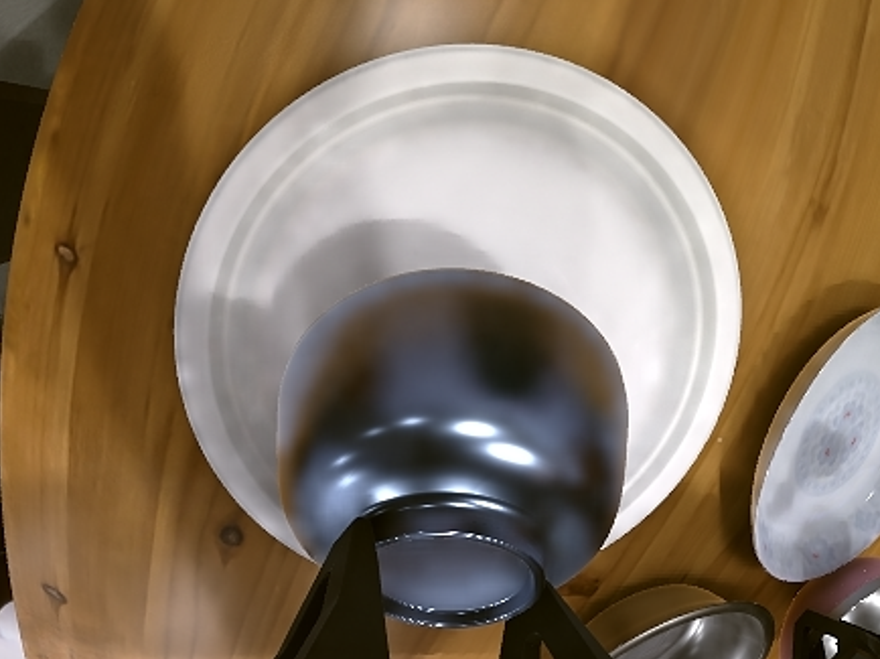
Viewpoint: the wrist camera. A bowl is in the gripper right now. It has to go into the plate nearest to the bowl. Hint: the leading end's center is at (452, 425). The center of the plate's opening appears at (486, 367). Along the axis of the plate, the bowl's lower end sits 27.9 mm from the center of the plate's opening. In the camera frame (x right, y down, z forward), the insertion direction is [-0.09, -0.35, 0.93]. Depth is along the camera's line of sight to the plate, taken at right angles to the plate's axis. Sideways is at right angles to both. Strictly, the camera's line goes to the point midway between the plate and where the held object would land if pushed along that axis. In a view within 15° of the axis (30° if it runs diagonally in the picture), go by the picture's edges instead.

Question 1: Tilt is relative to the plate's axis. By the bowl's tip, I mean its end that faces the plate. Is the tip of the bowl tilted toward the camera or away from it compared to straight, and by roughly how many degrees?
Toward the camera, 12°

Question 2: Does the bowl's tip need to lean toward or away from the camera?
It needs to lean away from the camera.

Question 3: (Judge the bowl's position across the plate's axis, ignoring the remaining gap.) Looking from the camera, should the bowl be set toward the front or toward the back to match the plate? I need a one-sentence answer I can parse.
It should be set toward the front.

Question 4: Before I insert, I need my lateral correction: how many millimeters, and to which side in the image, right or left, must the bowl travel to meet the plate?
18.8 mm, right

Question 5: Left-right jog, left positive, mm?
-18.8 mm

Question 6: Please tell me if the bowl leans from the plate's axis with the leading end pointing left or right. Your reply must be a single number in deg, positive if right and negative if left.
15

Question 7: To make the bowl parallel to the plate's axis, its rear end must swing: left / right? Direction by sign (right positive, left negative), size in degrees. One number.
15
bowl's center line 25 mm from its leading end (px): (450, 483)
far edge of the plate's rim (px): (560, 553)
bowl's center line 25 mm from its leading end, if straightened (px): (464, 464)
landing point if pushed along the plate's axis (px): (442, 392)
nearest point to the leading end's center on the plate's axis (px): (503, 396)
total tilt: 19°
